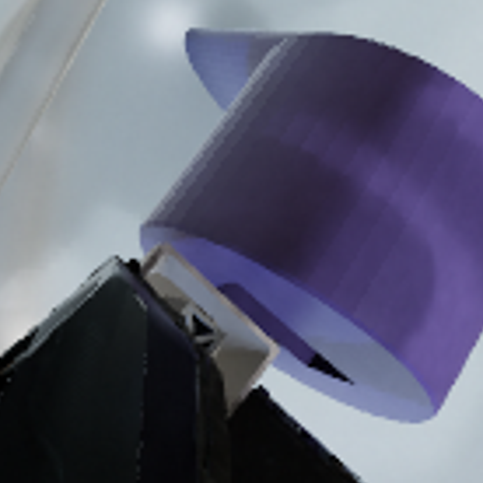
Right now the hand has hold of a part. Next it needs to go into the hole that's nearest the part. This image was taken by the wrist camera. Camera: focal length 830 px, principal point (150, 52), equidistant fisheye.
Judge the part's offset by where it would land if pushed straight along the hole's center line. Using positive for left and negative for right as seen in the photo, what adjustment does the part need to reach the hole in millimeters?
-11 mm
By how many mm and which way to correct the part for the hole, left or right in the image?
11 mm right
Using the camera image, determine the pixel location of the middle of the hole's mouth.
(280, 333)
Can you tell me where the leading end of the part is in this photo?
(210, 294)
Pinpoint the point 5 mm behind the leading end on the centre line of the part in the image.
(188, 322)
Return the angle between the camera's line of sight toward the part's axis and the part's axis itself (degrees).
77°
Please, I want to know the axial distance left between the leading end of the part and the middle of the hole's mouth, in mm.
1 mm
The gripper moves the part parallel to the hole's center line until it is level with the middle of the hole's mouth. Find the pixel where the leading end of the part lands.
(212, 290)
